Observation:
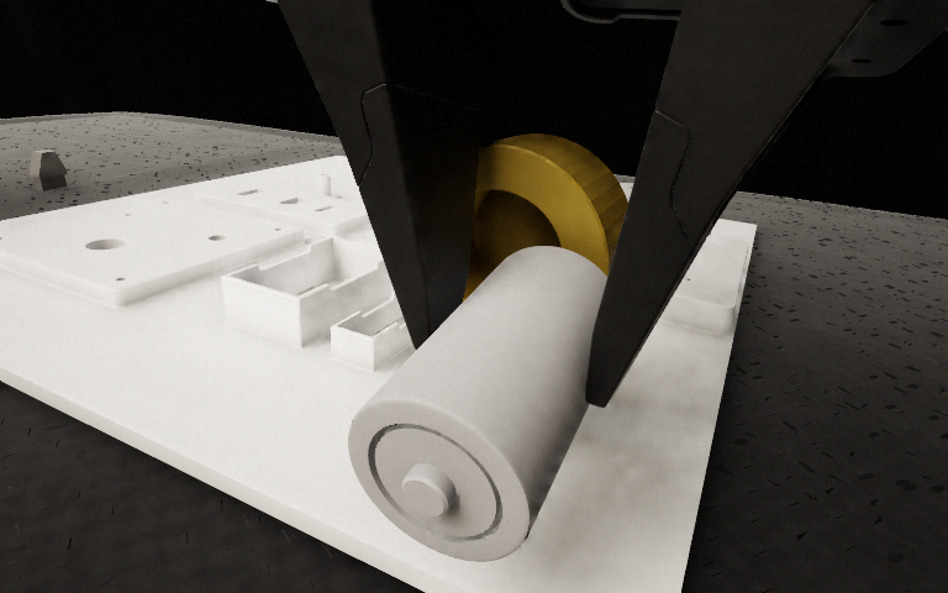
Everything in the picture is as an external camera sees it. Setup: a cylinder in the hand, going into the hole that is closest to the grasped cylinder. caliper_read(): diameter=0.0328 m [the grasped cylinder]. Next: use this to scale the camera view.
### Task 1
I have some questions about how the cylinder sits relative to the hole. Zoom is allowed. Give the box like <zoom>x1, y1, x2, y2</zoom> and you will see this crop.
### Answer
<zoom>330, 90, 830, 590</zoom>
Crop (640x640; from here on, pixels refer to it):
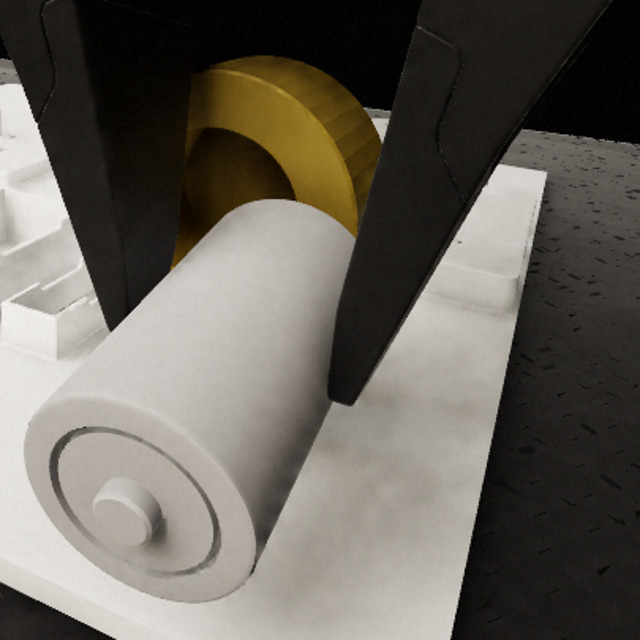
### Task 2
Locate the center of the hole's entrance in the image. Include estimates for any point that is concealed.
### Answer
(215, 216)
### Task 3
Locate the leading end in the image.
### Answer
(287, 280)
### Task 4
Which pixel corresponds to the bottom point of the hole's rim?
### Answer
(213, 297)
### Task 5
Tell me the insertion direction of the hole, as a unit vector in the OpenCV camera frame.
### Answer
[0.45, -0.33, 0.83]
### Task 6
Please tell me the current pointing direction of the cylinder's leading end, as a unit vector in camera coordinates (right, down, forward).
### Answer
[0.43, -0.46, 0.78]
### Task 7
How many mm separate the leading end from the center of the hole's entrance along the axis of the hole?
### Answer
4 mm
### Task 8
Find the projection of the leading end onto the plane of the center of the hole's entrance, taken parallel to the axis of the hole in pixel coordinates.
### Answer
(295, 272)
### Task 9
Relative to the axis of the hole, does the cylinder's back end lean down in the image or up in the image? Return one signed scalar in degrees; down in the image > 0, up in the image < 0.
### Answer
8
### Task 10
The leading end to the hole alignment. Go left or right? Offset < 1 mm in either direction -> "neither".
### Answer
Left
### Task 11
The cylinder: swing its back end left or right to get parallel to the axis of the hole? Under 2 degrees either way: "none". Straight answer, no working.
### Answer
none
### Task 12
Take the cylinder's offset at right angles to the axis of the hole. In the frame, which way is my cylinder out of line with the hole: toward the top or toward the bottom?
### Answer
bottom
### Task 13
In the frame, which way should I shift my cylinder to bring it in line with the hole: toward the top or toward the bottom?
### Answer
top
